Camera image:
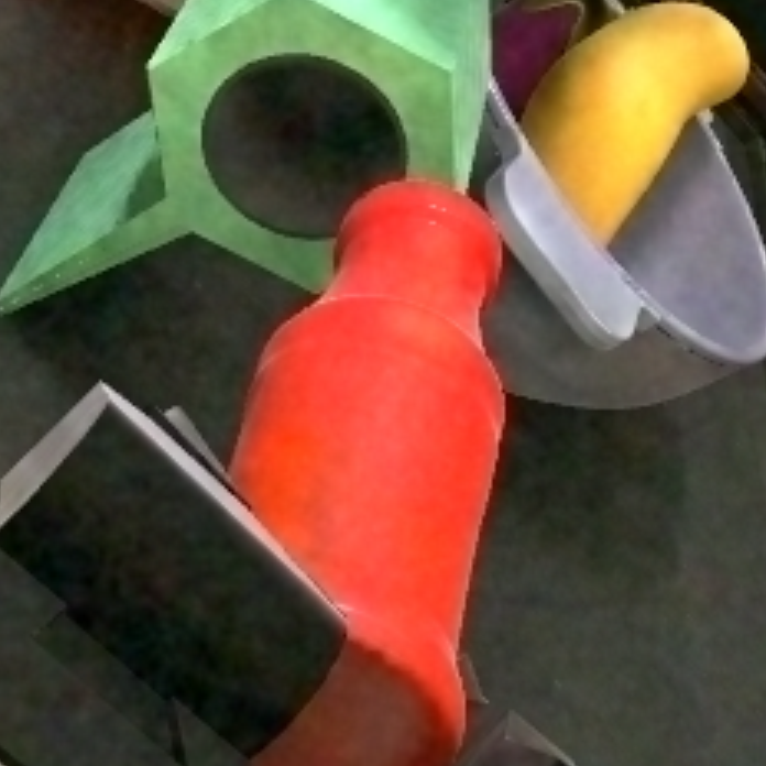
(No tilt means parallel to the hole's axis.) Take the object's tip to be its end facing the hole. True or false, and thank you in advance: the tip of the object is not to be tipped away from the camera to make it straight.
False
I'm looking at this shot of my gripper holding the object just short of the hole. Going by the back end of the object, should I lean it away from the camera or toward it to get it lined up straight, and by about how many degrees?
Toward the camera, 5.7°
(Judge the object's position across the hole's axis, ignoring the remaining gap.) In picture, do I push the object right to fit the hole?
No
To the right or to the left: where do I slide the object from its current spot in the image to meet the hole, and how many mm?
To the left, 19.0 mm
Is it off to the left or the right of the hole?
right
